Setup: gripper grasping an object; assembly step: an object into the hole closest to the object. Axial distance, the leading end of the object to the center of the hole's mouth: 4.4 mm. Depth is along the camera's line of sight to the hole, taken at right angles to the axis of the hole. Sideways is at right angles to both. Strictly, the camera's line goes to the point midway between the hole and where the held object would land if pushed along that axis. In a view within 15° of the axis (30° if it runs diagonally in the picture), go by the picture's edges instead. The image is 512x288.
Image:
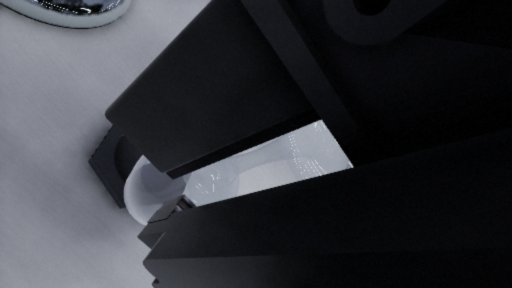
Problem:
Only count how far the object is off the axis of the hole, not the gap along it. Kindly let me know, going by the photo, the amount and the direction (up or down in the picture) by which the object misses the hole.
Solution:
Down, 33 mm
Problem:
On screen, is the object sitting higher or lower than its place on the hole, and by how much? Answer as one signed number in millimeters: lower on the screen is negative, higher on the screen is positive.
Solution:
-33 mm
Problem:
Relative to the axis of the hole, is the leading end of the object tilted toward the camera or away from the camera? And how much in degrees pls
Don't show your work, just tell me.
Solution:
0.4° toward
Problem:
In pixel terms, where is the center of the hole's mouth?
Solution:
[151, 158]
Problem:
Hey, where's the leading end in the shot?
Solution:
[158, 192]
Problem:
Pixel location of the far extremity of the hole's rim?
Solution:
[179, 145]
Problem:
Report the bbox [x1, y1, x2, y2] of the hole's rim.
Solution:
[114, 125, 183, 192]
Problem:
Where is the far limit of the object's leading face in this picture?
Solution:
[185, 178]
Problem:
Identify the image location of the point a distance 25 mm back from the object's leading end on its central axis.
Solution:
[169, 188]
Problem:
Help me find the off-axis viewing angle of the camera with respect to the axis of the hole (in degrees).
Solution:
24.0
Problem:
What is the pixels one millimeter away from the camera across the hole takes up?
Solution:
1.0
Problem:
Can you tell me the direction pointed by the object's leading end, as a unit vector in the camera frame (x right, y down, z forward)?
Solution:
[-0.65, 0.26, 0.72]
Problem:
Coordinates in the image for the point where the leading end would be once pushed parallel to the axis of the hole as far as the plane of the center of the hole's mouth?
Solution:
[156, 193]
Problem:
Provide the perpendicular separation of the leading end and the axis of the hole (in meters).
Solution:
0.035
